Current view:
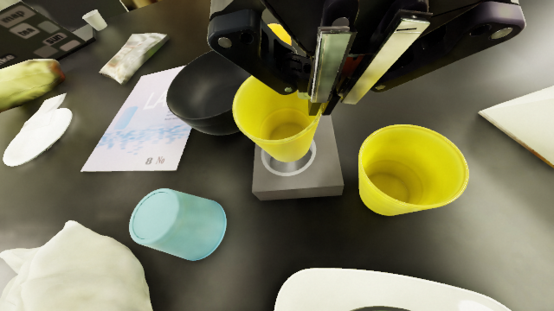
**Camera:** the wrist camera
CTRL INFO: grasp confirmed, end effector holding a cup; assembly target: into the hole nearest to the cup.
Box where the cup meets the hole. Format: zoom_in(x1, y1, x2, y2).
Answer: zoom_in(200, 60, 370, 230)
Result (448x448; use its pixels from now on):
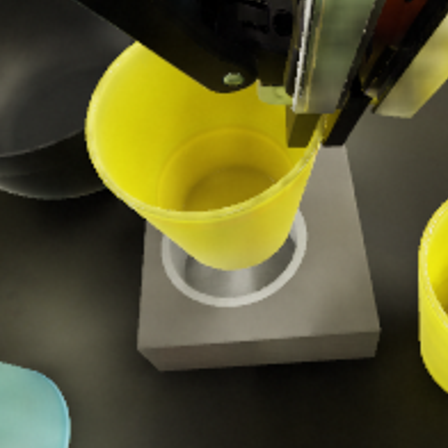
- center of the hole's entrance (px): (231, 239)
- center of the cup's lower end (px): (233, 216)
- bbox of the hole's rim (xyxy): [169, 187, 297, 297]
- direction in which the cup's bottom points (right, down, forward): [0.18, 0.35, 0.92]
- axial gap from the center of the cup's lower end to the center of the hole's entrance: 1.41 cm
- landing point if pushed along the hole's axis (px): (238, 231)
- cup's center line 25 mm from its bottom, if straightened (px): (223, 184)

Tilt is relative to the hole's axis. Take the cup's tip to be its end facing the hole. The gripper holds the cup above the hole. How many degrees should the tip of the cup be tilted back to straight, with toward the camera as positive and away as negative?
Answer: +9.3°

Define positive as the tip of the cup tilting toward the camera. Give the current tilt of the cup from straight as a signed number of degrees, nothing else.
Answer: -9.3

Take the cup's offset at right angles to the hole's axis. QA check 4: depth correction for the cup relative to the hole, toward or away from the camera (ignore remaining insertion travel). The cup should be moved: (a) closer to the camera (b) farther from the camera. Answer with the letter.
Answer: a

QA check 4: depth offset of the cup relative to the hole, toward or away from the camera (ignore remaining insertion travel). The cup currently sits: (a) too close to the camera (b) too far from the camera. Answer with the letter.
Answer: b
